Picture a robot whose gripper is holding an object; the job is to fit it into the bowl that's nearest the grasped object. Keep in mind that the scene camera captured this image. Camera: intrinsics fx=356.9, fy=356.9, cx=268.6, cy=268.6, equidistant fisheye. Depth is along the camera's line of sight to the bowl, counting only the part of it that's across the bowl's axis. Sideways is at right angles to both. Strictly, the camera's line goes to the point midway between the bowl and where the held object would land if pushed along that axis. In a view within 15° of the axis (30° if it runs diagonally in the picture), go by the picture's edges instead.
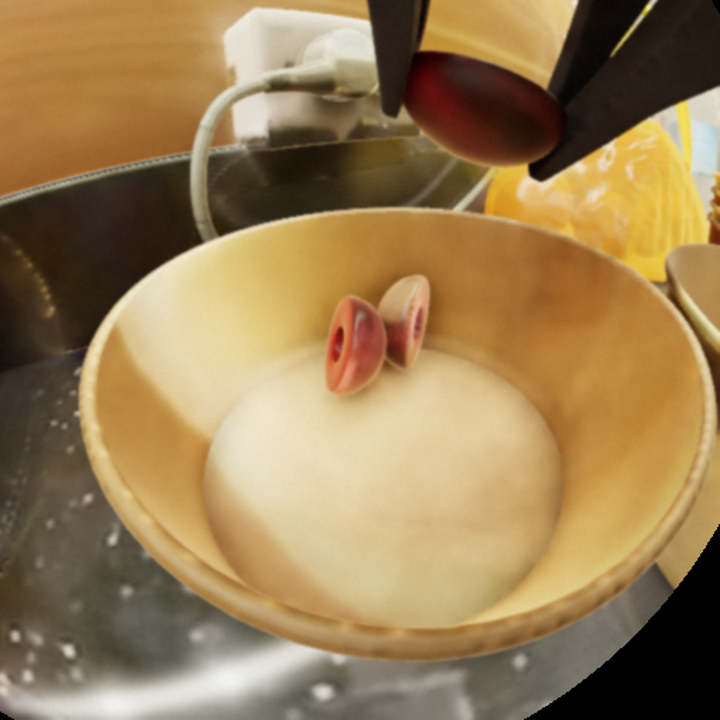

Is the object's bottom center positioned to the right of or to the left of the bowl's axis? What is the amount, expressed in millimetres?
right, 10.5 mm
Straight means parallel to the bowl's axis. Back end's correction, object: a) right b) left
b
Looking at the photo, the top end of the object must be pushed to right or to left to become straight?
left
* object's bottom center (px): (463, 159)
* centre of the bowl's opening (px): (411, 280)
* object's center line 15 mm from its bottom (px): (483, 91)
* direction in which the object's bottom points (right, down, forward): [-0.23, 0.88, 0.42]
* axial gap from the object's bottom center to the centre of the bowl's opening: 26.7 mm
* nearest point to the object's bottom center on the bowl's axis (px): (412, 159)
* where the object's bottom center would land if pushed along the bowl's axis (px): (456, 281)
